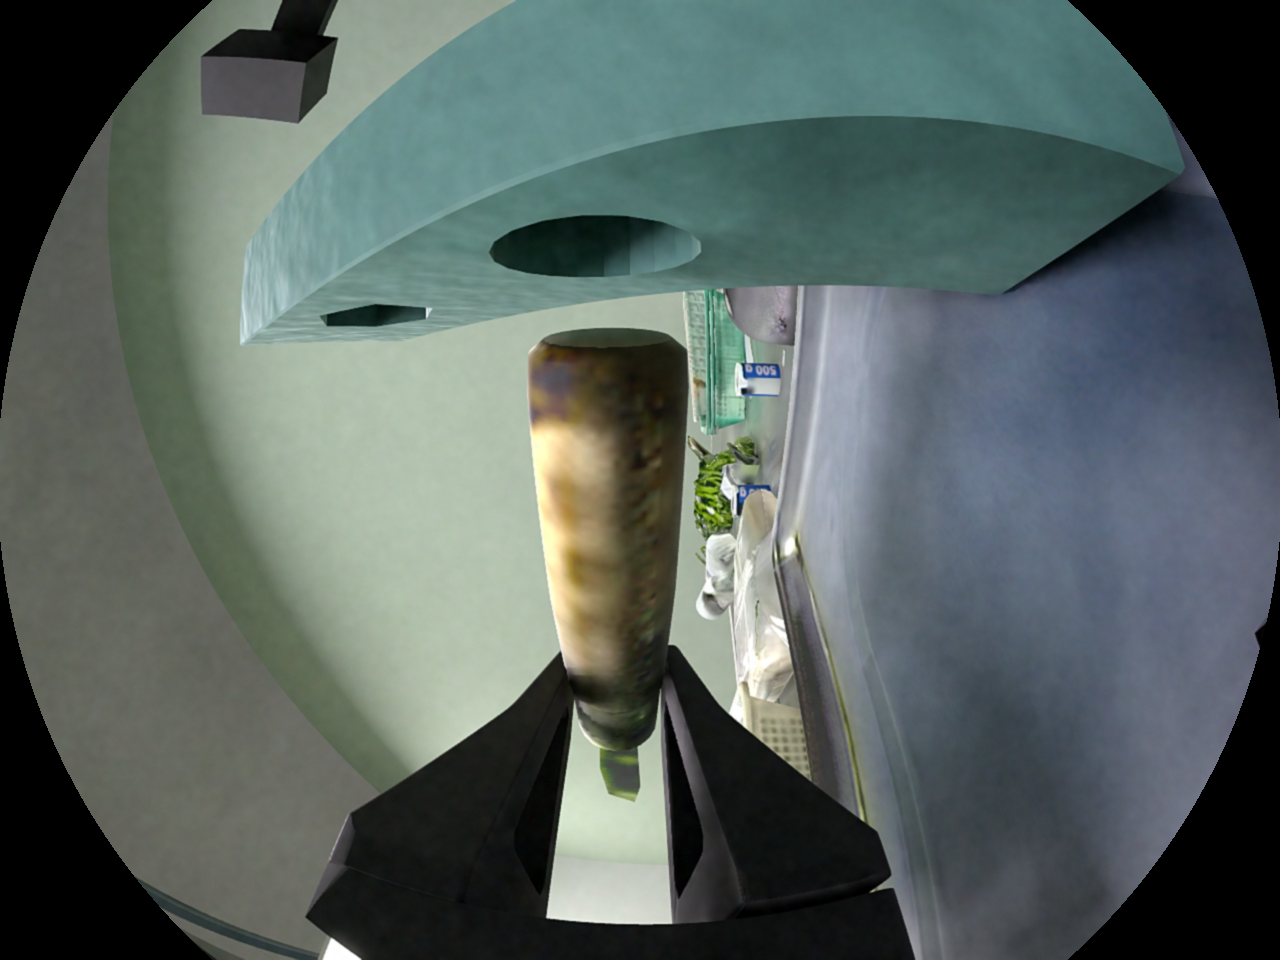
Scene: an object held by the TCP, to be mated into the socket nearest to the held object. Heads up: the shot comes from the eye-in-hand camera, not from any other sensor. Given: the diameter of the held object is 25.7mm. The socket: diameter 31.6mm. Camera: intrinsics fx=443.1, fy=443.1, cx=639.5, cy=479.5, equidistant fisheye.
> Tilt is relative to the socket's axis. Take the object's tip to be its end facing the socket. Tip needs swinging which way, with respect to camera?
Away from the camera.
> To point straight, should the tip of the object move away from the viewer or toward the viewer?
away
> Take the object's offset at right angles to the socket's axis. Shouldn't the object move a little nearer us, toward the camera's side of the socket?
Yes
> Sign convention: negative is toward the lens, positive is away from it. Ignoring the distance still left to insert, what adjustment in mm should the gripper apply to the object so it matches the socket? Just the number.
-2.6
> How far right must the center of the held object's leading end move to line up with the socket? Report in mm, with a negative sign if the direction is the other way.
-1.7
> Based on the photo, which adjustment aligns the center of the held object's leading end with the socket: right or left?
Left
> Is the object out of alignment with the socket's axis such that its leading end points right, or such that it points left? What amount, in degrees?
0°
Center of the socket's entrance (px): [595, 252]
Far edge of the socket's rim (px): [596, 277]
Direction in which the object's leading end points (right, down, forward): [0.01, -0.89, -0.46]
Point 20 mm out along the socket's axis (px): [597, 381]
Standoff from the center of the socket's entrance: 12.9 mm
